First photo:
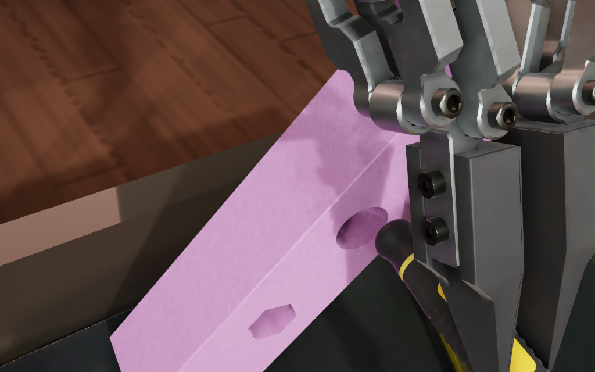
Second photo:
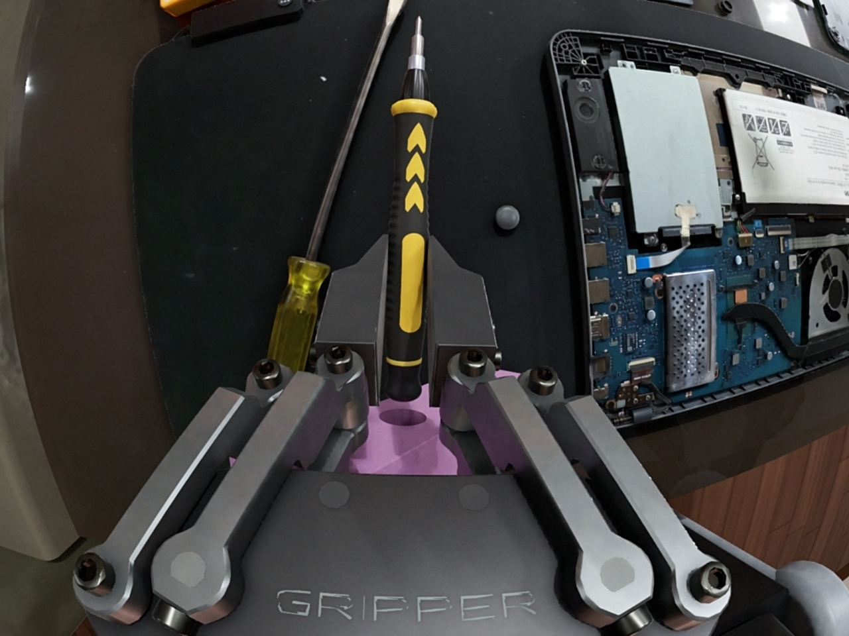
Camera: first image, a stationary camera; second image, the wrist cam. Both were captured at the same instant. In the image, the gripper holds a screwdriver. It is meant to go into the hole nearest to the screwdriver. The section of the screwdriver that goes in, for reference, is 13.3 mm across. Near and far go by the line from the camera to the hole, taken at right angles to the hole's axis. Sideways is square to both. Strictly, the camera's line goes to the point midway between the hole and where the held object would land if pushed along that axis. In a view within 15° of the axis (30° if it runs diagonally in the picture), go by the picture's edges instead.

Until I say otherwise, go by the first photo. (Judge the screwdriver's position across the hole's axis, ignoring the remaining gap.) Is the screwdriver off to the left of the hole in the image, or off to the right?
It's off to the right.
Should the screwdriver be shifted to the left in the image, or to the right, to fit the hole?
It should be shifted to the left.
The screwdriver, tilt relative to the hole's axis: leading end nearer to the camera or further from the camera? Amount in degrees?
3.3° further
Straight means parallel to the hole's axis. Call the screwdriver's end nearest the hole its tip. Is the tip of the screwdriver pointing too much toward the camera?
No
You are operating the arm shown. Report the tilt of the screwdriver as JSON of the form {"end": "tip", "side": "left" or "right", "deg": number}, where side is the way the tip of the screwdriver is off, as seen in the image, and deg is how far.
{"end": "tip", "side": "left", "deg": 3.2}
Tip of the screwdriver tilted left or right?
Left
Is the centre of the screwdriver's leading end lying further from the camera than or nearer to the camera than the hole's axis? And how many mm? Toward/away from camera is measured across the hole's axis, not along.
7.8 mm nearer
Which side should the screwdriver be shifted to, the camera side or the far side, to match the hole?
The far side, 7.8 mm.
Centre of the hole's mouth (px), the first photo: (362, 228)
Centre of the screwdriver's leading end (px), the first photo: (389, 232)
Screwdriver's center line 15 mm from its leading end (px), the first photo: (420, 267)
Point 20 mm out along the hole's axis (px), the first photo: (397, 277)
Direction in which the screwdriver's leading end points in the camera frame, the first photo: [-0.46, -0.59, 0.66]
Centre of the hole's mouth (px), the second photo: (402, 416)
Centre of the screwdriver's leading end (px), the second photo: (402, 397)
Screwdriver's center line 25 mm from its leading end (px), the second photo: (405, 327)
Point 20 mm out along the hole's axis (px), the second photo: (405, 365)
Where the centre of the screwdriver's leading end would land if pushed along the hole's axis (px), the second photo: (401, 426)
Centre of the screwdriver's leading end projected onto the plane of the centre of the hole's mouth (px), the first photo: (370, 205)
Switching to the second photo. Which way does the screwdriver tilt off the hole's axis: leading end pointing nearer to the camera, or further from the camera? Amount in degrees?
4.5° further
